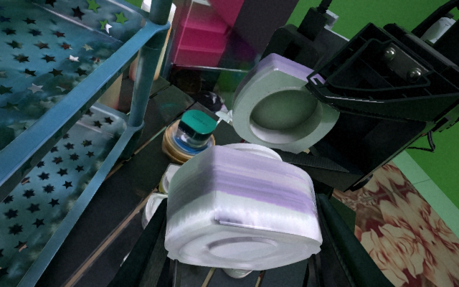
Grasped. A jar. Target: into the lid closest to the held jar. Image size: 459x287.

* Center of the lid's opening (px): [285, 119]
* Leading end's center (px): [239, 168]
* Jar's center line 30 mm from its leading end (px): [243, 243]
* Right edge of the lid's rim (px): [323, 114]
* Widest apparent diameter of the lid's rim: 75 px
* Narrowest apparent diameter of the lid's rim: 52 px
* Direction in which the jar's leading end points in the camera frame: [-0.02, -0.81, 0.59]
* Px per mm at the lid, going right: 2.0
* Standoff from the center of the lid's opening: 37 mm
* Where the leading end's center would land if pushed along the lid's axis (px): [236, 109]
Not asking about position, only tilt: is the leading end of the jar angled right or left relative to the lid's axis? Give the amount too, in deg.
Right, 1°
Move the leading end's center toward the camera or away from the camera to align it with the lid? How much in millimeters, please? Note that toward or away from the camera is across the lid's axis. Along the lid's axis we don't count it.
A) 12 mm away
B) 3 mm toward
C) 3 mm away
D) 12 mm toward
A
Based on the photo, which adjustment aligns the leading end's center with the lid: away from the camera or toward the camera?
Away
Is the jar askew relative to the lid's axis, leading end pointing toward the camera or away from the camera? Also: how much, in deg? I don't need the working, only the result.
Toward, 6°
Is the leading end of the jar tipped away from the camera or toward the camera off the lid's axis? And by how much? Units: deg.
Toward, 6°
